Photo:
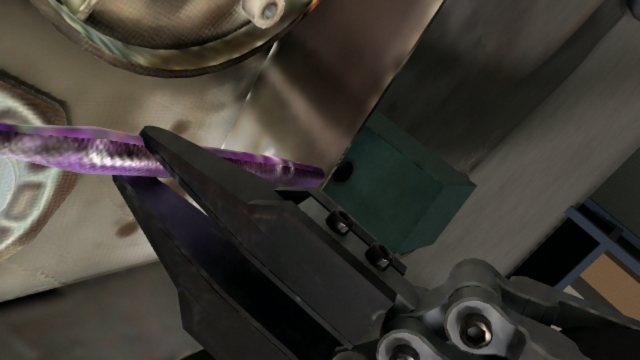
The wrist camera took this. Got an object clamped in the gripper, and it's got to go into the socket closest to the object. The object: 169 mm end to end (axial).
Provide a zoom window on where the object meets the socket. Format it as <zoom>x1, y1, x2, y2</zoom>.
<zoom>250, 110, 400, 260</zoom>
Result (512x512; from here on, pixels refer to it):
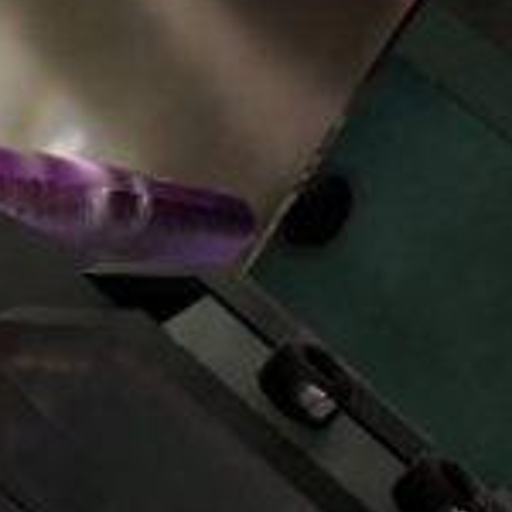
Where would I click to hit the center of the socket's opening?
(316, 212)
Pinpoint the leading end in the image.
(244, 234)
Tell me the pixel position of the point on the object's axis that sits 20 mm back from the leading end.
(145, 223)
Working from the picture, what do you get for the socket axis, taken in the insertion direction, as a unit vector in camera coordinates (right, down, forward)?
[0.53, 0.01, 0.85]
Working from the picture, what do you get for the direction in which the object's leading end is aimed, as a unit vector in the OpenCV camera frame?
[0.46, 0.05, 0.89]
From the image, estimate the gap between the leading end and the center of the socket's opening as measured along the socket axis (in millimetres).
18.9
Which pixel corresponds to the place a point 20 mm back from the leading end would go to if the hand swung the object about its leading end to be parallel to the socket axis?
(130, 232)
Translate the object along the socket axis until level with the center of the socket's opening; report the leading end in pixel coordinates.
(334, 235)
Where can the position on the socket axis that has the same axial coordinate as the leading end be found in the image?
(225, 208)
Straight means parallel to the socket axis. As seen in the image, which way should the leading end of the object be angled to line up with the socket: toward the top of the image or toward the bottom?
top
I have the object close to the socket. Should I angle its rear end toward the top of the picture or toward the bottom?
Bottom
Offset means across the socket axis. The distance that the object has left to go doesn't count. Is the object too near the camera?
Yes
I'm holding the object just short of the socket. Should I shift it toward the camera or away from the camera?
I should shift it away from the camera.
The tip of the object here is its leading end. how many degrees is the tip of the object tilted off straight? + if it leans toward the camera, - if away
-5°
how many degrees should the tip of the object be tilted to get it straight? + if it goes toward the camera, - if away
+5°
